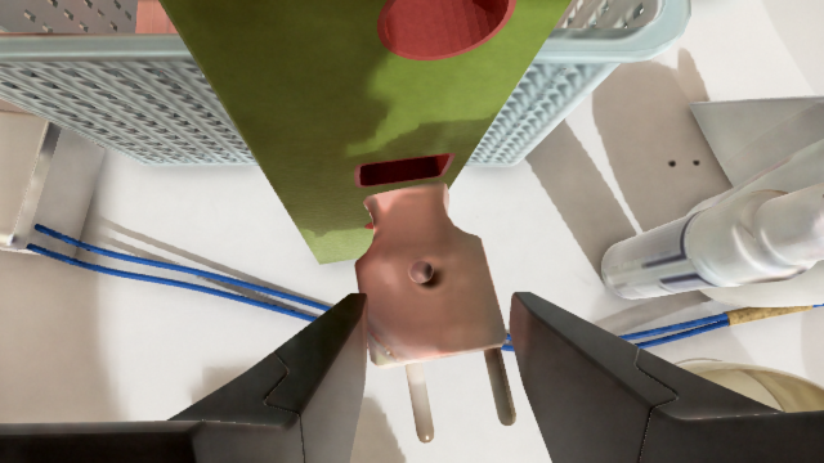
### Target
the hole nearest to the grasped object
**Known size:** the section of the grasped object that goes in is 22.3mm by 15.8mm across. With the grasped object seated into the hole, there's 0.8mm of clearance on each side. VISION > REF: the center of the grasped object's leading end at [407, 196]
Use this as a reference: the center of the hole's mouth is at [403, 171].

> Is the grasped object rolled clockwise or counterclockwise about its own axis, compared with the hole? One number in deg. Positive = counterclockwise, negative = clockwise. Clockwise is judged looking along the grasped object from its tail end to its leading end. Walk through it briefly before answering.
Across its leading end, its midline runs from [367, 205] to [447, 188]
Matched to the hole, that would run from [366, 201] to [447, 192]
So it's rolled about 14° counterclockwise
=> +14
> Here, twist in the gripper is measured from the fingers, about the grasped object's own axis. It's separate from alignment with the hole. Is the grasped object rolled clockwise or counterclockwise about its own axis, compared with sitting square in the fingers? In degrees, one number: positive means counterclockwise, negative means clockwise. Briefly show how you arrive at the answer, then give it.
Across its leading end, its midline runs from [367, 205] to [447, 188]
Square in the fingers, that would run from [366, 202] to [447, 191]
So it's rolled about 10° counterclockwise
=> +10
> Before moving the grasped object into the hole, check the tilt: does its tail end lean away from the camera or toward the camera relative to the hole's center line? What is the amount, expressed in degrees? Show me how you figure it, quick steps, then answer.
If it were straight, the grasped object would be seen about 75° from end-on
It's seen about 65° from end-on
Its tail end leans 75 - 65 = 10° toward the camera, so its leading end points away from the camera
=> Toward, 10°
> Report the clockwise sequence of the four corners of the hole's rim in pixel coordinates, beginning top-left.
[359, 165], [451, 153], [439, 176], [359, 187]
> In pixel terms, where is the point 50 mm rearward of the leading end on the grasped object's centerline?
[442, 392]
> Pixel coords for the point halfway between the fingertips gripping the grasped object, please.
[430, 313]
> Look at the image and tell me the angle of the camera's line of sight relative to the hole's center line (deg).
71°
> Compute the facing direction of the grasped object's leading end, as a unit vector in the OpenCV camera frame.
[-0.17, -0.92, 0.36]
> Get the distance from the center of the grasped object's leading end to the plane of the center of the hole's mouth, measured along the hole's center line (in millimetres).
7.4 mm
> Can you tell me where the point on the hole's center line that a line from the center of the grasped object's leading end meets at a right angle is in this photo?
[407, 197]
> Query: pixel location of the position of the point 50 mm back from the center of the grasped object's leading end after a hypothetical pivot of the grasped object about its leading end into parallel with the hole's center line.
[442, 389]
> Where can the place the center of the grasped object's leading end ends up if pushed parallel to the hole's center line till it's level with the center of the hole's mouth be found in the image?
[402, 171]
